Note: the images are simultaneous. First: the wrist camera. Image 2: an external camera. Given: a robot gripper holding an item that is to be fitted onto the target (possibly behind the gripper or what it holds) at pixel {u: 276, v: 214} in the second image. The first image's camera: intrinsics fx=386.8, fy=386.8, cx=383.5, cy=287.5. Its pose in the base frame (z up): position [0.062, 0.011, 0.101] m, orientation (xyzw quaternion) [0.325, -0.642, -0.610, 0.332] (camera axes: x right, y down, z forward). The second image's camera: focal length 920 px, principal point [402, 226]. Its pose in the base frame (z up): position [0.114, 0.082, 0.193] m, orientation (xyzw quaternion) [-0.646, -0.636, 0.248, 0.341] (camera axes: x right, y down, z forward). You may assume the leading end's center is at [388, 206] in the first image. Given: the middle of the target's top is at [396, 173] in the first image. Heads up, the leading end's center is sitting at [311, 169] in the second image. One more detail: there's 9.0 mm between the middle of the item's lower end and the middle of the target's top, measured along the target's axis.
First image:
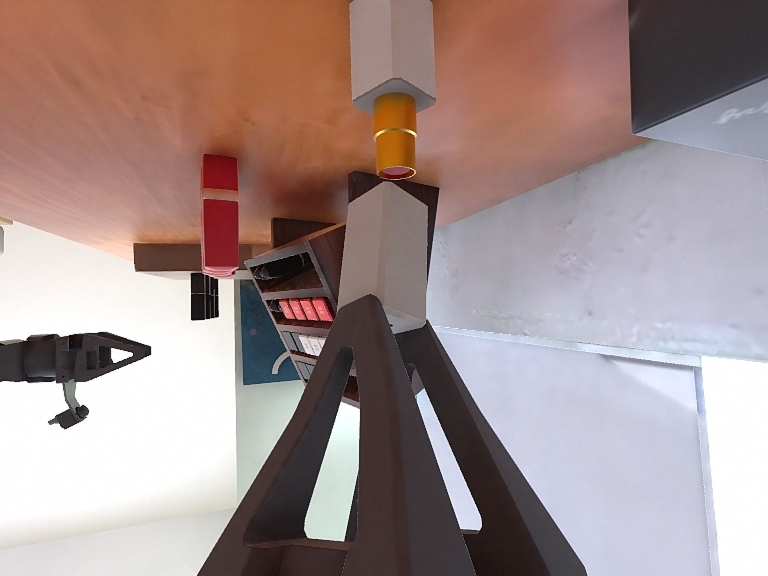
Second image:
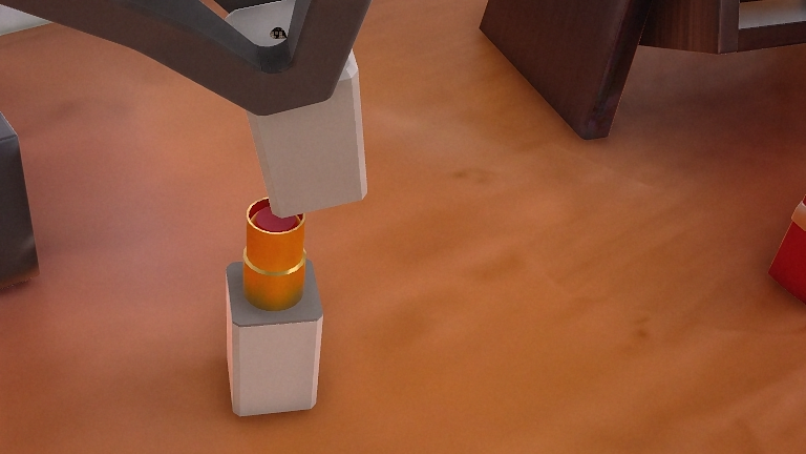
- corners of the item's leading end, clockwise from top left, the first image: [345, 205], [387, 179], [430, 208], [388, 229]
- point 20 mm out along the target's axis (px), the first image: [398, 233]
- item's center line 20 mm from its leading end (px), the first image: [384, 256]
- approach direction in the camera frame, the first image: [-0.03, -1.00, 0.04]
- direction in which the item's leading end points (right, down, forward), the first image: [0.06, -0.92, 0.39]
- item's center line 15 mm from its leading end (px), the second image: [305, 130]
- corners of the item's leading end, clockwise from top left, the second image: [256, 141], [347, 121], [369, 198], [273, 220]
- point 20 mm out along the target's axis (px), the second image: [278, 142]
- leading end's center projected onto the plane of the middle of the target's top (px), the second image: [309, 200]
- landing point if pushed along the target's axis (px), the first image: [387, 181]
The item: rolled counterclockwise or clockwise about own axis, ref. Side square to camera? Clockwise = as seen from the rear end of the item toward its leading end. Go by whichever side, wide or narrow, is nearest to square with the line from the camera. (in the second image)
counterclockwise
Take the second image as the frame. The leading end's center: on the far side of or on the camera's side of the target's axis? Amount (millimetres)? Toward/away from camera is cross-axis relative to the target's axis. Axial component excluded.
5.8 mm to the far side
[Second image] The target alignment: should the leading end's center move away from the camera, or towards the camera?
towards
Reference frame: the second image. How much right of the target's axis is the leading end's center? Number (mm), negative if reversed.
7.5
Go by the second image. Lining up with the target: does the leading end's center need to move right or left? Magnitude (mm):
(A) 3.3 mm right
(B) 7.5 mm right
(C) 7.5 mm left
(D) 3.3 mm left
C
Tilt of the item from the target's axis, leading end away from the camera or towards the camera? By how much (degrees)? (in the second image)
20.2° away
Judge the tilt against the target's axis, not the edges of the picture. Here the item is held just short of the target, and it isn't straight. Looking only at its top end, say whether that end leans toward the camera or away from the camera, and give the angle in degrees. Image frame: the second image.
Toward the camera, 20.2°
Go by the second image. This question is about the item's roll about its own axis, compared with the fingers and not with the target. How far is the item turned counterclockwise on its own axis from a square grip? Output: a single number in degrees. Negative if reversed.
2.5
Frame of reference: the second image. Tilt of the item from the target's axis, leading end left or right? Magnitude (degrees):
7.6° right
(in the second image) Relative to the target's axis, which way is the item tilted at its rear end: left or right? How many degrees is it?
7.6° left
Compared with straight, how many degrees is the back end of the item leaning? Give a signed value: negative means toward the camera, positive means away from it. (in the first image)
-21.1°
